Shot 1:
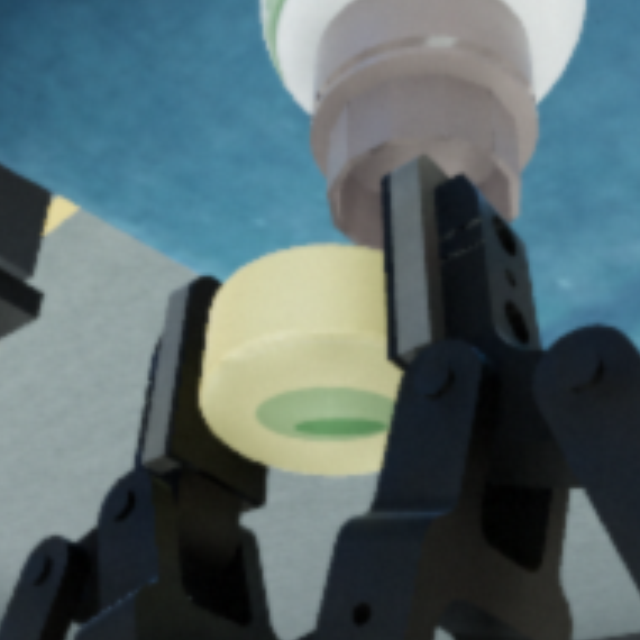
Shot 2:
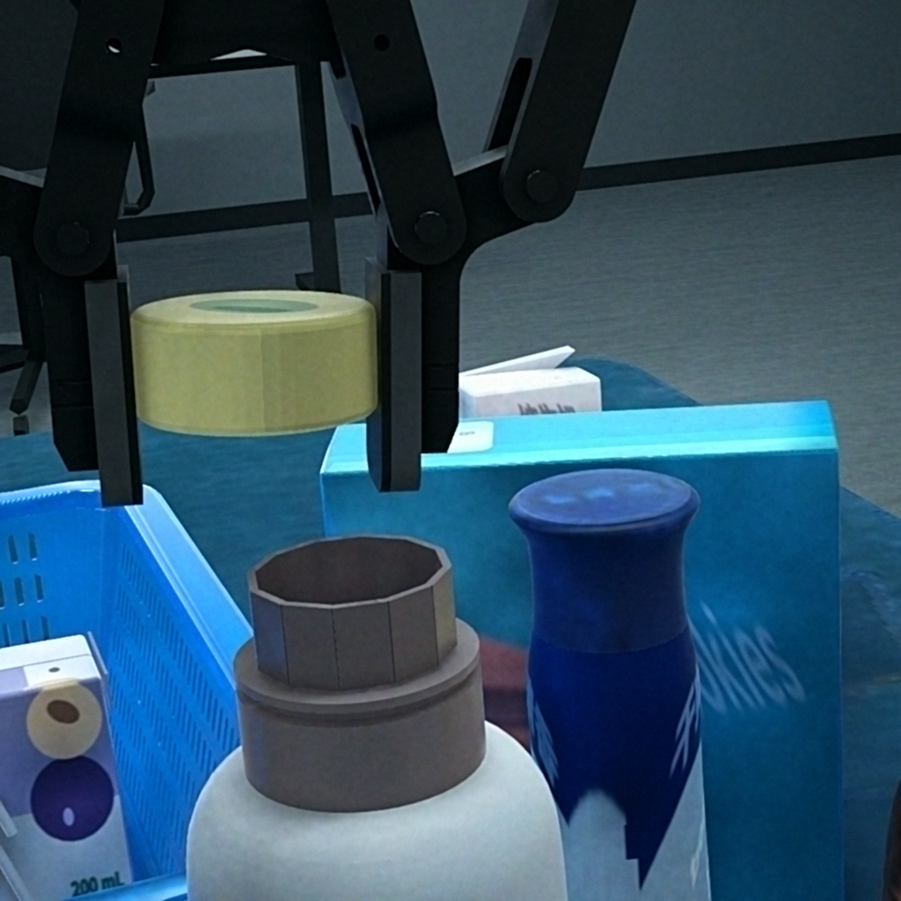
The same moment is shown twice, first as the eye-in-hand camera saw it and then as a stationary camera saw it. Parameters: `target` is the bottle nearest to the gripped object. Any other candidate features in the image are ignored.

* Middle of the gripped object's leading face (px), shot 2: (257, 412)
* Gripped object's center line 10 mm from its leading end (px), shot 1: (330, 373)
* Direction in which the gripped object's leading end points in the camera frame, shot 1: [0.04, -0.81, 0.58]
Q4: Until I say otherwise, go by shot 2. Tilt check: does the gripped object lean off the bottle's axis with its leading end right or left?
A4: Left
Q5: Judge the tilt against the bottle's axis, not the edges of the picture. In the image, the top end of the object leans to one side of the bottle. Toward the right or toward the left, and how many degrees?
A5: Toward the right, 3.5°
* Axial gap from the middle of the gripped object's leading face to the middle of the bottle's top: 25.9 mm
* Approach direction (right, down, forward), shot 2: [0.07, 0.95, 0.29]
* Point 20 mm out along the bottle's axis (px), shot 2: (337, 454)
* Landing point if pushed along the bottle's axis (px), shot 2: (272, 558)
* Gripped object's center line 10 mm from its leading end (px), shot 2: (255, 353)
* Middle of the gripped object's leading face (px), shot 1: (331, 323)
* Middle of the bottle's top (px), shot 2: (347, 569)
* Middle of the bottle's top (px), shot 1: (423, 204)
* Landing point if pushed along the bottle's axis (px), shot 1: (337, 201)
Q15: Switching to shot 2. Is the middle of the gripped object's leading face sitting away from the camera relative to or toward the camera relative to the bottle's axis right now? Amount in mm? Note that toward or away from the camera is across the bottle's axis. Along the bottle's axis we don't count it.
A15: 8.9 mm away
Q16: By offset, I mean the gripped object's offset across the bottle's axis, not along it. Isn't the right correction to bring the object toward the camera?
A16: Yes
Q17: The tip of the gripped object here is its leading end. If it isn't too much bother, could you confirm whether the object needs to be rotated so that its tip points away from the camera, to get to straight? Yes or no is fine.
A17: Yes
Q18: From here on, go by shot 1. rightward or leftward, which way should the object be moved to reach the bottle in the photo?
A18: rightward
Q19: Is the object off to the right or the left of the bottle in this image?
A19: The left
